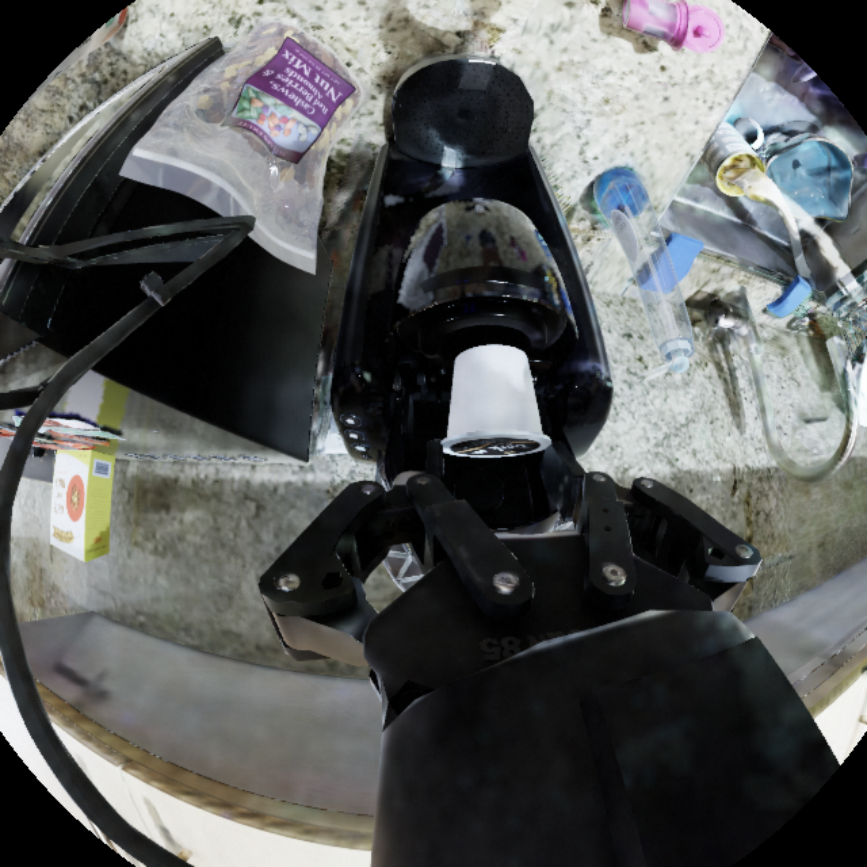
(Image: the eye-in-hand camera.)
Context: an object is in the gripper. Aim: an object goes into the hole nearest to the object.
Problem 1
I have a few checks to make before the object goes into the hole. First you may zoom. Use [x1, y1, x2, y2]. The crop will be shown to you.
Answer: [380, 300, 580, 500]
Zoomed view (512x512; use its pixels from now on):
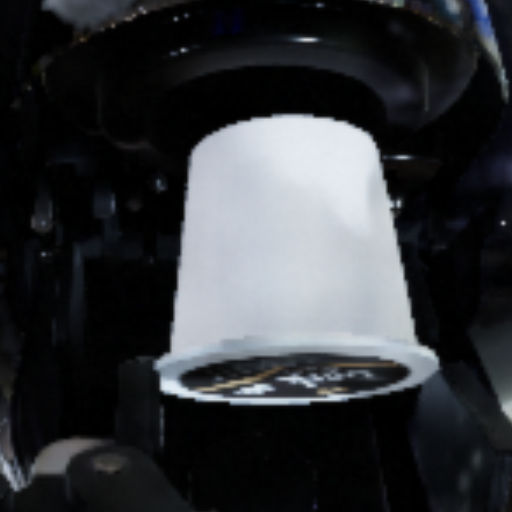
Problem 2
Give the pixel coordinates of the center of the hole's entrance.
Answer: [264, 124]
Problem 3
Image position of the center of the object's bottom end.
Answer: [284, 158]
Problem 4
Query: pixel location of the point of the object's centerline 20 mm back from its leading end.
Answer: [289, 256]
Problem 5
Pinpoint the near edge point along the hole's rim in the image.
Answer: [258, 64]
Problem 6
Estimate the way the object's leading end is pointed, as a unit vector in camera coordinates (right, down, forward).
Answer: [0.00, -0.97, 0.23]
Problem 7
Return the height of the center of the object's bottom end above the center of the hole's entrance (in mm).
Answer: 6.5
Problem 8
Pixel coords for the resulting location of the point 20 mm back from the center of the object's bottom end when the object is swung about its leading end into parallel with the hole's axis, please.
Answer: [290, 256]
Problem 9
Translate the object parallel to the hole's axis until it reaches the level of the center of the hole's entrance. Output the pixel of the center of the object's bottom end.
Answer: [282, 128]
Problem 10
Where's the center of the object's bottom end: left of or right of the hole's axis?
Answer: Right
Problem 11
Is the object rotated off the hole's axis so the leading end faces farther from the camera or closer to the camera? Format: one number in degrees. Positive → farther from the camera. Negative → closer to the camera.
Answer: +0.4
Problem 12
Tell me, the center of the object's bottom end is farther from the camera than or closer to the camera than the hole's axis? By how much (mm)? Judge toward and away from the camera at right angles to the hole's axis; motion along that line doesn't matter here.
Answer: 2.0 mm farther
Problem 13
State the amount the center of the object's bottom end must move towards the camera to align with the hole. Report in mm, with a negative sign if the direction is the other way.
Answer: +2.0
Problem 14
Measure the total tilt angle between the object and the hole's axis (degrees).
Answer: 0.5
